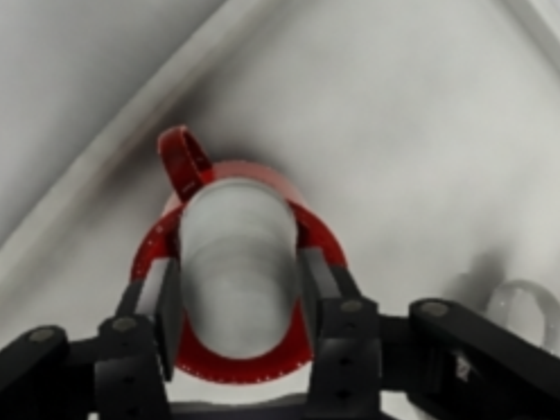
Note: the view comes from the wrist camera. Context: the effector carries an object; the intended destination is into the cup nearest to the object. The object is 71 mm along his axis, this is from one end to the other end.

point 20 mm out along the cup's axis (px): (242, 321)
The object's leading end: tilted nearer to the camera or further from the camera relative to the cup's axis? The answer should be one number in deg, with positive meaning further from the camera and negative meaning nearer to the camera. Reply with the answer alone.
-0.3
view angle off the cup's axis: 26.8°
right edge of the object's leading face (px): (296, 230)
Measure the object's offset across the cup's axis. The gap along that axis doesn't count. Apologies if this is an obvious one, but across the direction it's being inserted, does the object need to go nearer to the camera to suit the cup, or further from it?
further
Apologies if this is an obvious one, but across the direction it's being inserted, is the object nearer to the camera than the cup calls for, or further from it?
nearer
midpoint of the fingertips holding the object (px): (238, 278)
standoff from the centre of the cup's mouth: 2 mm
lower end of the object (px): (238, 232)
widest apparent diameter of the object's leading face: 116 px
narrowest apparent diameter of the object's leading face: 108 px
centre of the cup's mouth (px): (241, 298)
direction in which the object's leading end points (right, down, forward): [-0.09, -0.15, 0.98]
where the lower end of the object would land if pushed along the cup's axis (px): (238, 231)
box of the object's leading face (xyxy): [179, 176, 296, 285]
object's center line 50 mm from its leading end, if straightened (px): (240, 288)
